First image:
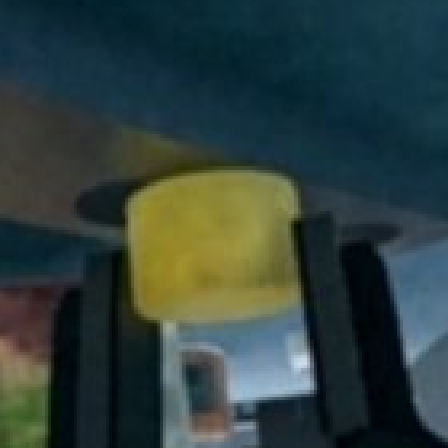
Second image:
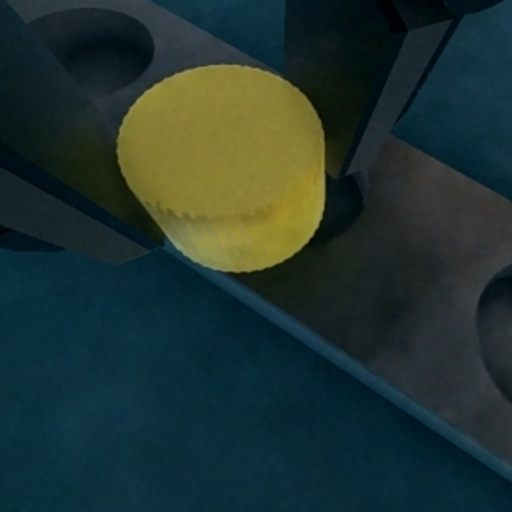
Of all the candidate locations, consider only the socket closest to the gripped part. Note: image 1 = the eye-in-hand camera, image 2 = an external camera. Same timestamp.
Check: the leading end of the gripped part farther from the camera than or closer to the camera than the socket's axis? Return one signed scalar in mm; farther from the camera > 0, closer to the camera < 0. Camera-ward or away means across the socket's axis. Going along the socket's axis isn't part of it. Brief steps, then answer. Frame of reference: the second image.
The second image: leading end at [246, 200], socket at [293, 179]
The first image: leading end at [211, 200], socket at [158, 204]
Let g be the gap along the axis, d the offset away from the second image's camera, and s the offset to the right in the second image
s ≈ -9.7 mm
In the second image it looks -3.3 mm out along the axis: 0.57 g + 0.82 d + 0.09 s = -3.3
In the first image it looks -0.1 mm out along the axis: 0.95 g + 0.32 d + 0.02 s = -0.1
Solving: g = 1.4 mm, d = -4.0 mm
Answer: -4.0

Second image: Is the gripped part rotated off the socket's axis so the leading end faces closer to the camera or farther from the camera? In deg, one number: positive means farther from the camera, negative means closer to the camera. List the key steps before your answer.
If it were straight, the gripped part would be seen about 33° from end-on
It's seen about 33° from end-on
Its tail end leans 33 - 33 = 0°
Answer: 0

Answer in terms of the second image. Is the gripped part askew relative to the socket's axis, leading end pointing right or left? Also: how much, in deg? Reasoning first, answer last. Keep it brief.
Leading end at [246, 200]
10 mm back along its center line: [236, 169]
If it were straight, that would be at [236, 169]
The difference has a component of 0.1 px left
At about 6.18 px/mm, that's 0.1 / 6.18 = 0.0 mm
Its tail end leans asin(0.0 / 10) = 0° that way
Answer: 0°

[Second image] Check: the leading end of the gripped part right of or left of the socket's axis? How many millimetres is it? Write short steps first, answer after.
Leading end at [246, 200], socket at [293, 179]
Gap along the axis ≈ 1.4 mm
Pushed straight in, it lands at [247, 203]
Its miss has a component of 49.7 px left
Scale that way ≈ 5.11 px/mm
Offset = 49.7 / 5.11 = 9.7 mm
Answer: 9.7 mm left

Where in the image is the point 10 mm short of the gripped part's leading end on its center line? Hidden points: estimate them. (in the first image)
[217, 254]

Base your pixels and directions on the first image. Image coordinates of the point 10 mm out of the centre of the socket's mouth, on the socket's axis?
[162, 257]

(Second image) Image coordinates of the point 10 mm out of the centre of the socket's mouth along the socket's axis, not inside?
[289, 147]

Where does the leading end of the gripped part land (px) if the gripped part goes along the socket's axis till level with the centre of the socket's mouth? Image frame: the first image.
[210, 193]

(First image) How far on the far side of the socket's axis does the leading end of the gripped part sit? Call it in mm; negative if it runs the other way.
-4.1

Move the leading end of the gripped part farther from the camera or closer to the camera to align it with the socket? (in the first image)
Farther
